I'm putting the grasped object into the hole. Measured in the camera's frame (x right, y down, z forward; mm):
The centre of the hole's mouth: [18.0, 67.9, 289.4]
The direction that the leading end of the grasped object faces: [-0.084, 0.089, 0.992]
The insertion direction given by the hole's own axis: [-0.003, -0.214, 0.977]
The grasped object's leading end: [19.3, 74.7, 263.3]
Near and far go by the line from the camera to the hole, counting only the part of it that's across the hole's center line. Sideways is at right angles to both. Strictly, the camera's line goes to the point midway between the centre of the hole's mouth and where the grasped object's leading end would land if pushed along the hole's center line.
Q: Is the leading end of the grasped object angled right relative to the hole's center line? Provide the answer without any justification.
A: no
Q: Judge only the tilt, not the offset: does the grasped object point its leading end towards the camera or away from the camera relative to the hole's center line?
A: away
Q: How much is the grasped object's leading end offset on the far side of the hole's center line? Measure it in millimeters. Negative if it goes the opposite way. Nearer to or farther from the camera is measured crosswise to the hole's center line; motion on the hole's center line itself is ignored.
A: +1.2
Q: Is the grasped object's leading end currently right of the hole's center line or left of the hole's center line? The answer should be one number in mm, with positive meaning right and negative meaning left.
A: +1.1
